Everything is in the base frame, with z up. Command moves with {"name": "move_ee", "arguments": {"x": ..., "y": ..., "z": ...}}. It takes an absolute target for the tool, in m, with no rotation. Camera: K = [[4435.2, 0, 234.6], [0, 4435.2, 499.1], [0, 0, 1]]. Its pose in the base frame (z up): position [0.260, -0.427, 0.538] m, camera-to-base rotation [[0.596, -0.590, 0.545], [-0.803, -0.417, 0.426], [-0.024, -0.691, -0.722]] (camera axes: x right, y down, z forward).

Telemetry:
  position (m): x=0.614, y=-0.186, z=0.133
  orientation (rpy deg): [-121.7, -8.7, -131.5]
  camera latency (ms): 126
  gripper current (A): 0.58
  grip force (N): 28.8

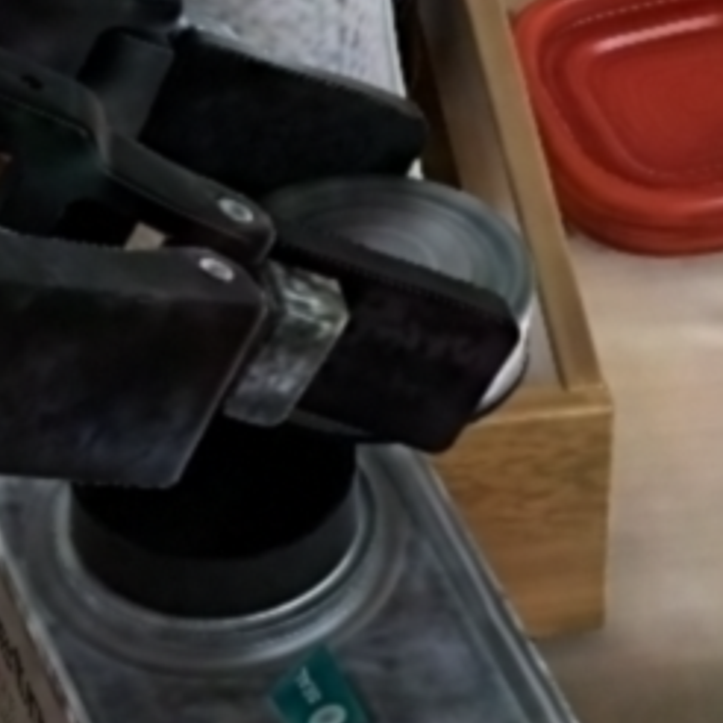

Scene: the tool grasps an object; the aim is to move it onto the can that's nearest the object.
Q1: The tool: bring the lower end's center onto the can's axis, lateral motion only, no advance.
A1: {"name": "move_ee", "arguments": {"x": 0.589, "y": -0.178, "z": 0.133}}
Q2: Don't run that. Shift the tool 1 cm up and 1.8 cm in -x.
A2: {"name": "move_ee", "arguments": {"x": 0.596, "y": -0.186, "z": 0.143}}
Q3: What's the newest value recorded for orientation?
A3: [-121.7, -8.7, -131.5]
